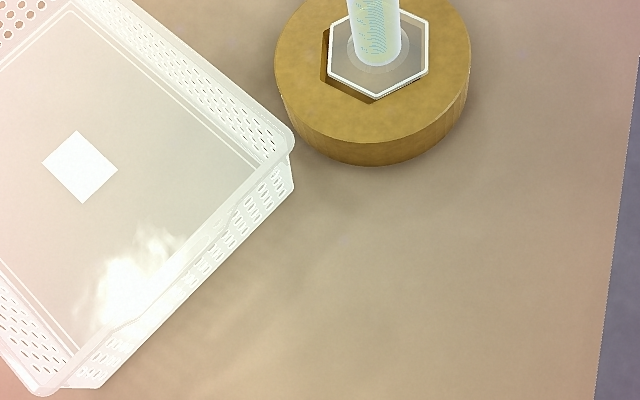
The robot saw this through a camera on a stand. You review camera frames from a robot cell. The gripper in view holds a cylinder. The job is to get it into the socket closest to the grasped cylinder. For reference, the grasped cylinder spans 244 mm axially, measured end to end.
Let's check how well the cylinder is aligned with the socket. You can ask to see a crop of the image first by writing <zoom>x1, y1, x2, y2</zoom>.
<zoom>270, 0, 470, 200</zoom>
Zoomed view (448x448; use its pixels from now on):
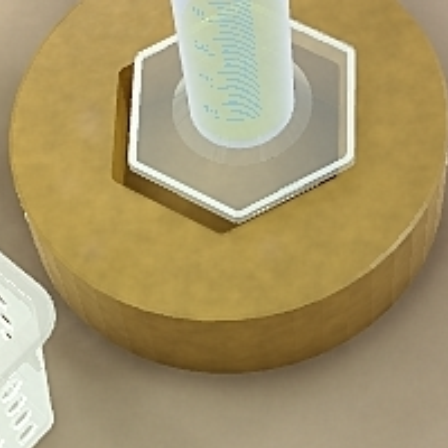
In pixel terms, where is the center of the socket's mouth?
(225, 121)
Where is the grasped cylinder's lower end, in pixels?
(242, 112)
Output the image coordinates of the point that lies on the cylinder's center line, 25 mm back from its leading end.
(237, 64)
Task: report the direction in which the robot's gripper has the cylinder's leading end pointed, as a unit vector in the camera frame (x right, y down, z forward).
[0.14, 0.36, 0.92]
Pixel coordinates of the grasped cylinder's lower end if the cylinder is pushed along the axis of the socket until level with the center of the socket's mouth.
(243, 120)
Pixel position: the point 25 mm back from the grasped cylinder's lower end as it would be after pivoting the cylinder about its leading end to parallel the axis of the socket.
(237, 63)
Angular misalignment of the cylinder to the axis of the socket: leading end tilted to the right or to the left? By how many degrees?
0°
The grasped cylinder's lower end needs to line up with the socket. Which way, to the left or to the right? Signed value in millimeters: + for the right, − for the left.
-5.4
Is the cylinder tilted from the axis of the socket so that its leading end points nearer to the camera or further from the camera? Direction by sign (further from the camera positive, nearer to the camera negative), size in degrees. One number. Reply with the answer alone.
0
